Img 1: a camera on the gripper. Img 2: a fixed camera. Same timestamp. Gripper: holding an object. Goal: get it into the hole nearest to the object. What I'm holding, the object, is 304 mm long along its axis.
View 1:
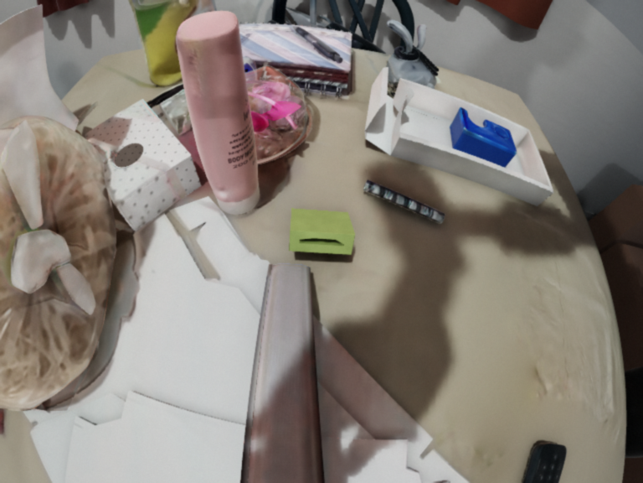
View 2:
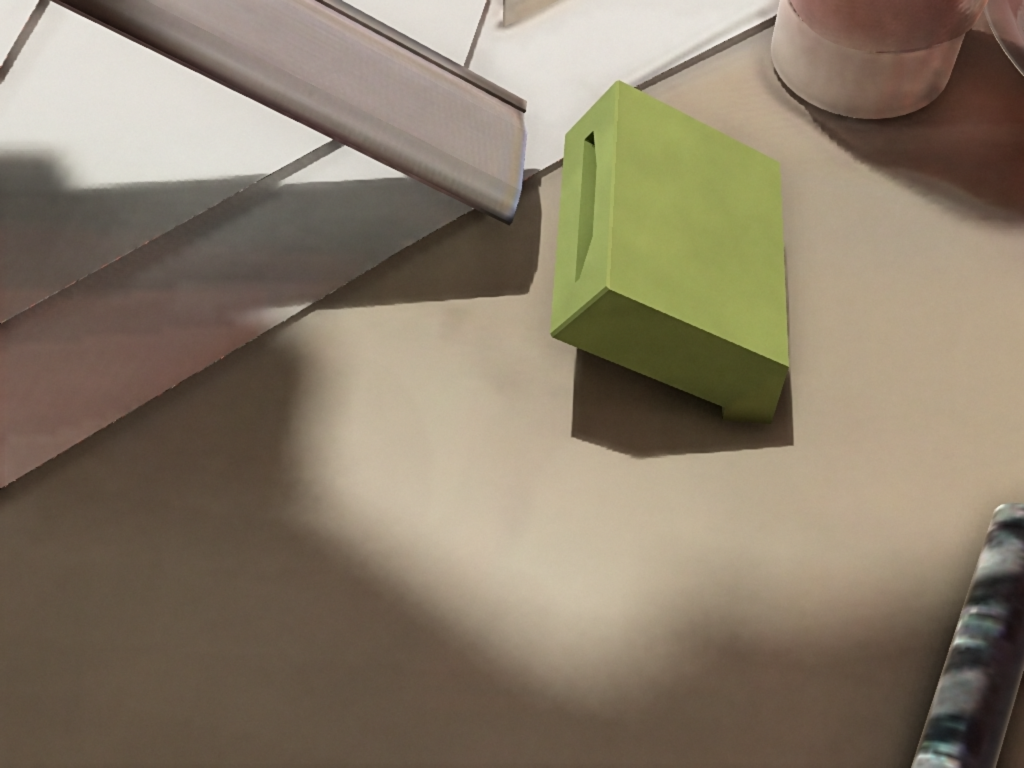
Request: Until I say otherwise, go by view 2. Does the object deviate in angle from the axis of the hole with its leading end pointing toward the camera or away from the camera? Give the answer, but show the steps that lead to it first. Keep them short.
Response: If it were straight, the object would be seen about 70° from end-on
It's seen about 68° from end-on
Its rear end leans 70 - 68 = 2° toward the camera, so its leading end points away from the camera
Final answer: away
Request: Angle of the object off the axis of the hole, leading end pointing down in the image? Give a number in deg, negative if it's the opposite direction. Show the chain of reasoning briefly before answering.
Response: Leading end at (520, 160)
50 mm back along its center line: (289, 39)
If it were straight, that would be at (282, 49)
The difference has a component of 11.3 px up in the image
At about 5.67 px/mm, that's 11.3 / 5.67 = 2.0 mm
Its rear end leans asin(2.0 / 50) = 2° that way, so its leading end points down in the image
Final answer: +2
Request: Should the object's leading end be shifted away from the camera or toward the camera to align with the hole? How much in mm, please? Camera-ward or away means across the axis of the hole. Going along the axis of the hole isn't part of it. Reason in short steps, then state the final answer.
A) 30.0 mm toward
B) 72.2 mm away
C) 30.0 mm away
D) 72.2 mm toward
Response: View 2: leading end at (520, 160), hole at (587, 201)
View 1: leading end at (289, 265), hole at (322, 241)
Let g be the gap along the axis, d the offset away from view 2's camera, and s the offset downward in view 2
s ≈ -1.7 mm
In view 2 it looks 15.2 mm out along the axis: 0.92 g + 0.4 d = 15.2
In view 1 it looks -26.1 mm across the axis (right is positive): -0.84 d + 0.54 s = -26.1
Solving: g = 3.5 mm, d = 30.0 mm
Final answer: A
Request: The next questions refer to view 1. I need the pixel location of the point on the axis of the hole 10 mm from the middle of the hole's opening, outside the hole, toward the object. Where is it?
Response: (323, 249)
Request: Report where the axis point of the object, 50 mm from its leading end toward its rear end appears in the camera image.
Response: (287, 309)
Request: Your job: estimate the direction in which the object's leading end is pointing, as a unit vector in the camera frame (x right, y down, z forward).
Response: [-0.06, -0.46, 0.88]
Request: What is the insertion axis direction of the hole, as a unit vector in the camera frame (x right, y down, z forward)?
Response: [-0.06, -0.51, 0.86]
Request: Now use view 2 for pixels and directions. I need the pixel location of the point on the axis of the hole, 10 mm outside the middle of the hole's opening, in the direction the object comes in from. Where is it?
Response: (538, 178)
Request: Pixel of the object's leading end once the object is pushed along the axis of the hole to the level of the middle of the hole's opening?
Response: (536, 167)
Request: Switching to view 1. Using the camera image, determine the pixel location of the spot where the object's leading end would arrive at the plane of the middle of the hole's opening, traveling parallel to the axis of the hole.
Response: (289, 262)
